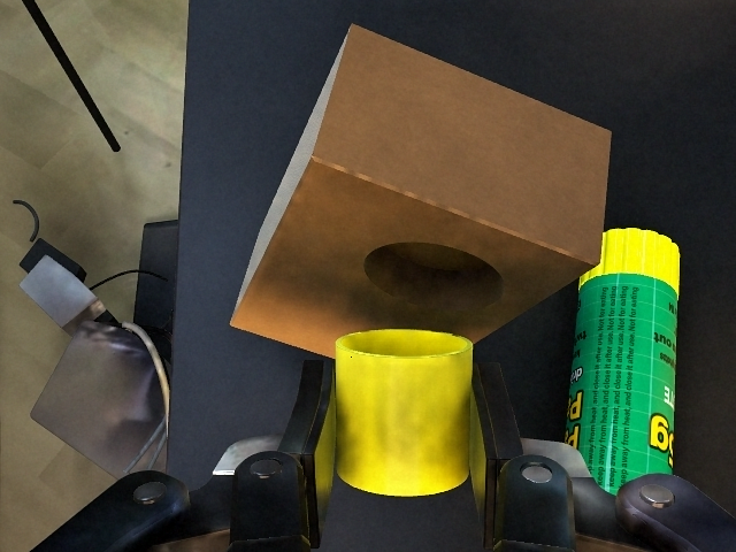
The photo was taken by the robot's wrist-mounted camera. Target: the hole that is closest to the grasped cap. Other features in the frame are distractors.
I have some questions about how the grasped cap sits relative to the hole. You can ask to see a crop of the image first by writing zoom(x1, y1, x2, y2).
zoom(270, 90, 710, 530)
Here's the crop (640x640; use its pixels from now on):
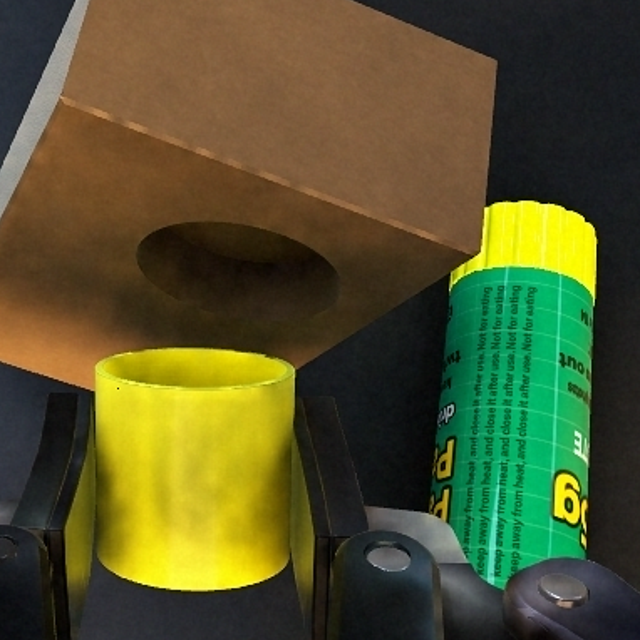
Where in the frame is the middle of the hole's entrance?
[237, 274]
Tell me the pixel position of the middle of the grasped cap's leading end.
[194, 366]
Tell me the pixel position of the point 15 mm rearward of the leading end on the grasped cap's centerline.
[193, 462]
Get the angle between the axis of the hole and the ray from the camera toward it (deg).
63
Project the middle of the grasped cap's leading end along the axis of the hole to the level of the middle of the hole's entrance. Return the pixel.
[215, 266]
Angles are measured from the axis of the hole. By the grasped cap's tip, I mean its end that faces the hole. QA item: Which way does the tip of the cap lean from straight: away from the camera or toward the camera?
The tip leans 34° toward the camera.
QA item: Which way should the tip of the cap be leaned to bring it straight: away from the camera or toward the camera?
The tip should be leaned 34° away from the camera.
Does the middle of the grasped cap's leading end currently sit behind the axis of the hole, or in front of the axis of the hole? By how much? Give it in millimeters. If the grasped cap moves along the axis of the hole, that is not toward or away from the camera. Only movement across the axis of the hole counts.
1.5 mm in front
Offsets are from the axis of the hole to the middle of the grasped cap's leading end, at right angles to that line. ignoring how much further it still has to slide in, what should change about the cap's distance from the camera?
make it farther
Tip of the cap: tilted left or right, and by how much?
Left by 10°
